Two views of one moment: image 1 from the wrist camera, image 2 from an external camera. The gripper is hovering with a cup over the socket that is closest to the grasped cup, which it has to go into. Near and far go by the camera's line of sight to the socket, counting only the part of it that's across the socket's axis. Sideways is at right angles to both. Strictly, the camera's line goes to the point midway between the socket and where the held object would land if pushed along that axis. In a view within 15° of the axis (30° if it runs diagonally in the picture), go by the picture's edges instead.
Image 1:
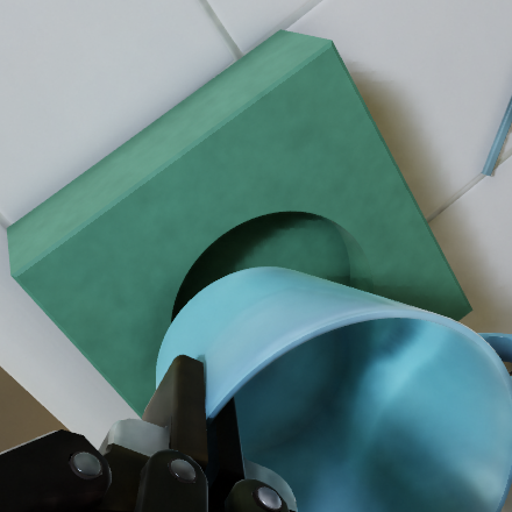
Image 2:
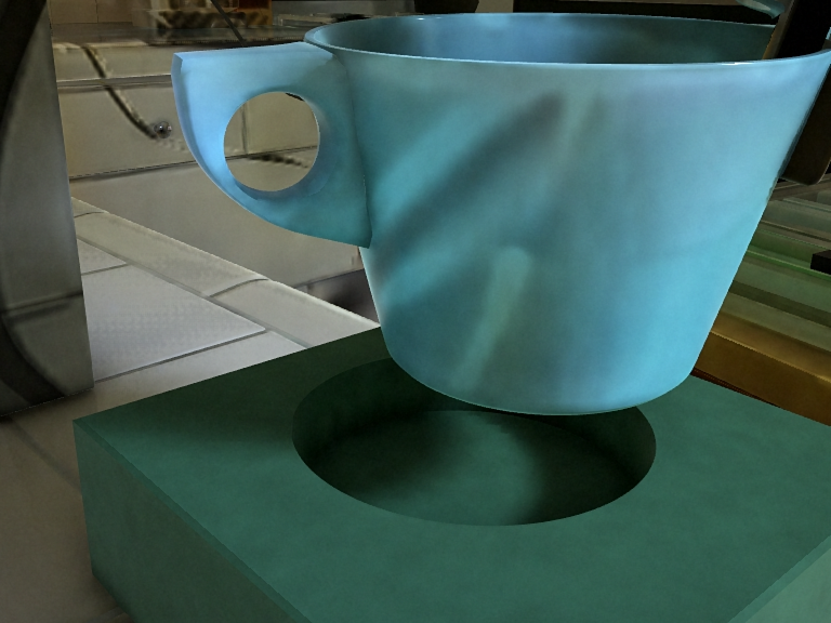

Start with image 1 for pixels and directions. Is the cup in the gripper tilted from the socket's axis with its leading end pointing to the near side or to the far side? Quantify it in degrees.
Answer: far side, 1 degree
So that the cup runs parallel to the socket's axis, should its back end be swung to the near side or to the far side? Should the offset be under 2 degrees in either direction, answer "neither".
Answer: neither
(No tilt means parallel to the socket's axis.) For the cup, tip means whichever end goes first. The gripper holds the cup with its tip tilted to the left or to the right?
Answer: The tip is tilted to the left.
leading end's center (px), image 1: (251, 358)
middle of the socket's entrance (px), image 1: (276, 314)
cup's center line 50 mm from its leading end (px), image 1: (325, 454)
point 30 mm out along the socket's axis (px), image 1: (314, 359)
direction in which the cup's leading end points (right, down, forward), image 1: [-0.30, -0.25, 0.92]
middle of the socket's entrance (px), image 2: (471, 422)
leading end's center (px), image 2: (536, 344)
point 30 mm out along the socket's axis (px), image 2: (478, 291)
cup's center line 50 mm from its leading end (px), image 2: (552, 115)
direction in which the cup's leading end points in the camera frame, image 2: [-0.01, 0.92, 0.39]
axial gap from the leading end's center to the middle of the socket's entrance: 15.1 mm
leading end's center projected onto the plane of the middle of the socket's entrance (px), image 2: (532, 406)
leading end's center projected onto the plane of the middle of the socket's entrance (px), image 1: (235, 335)
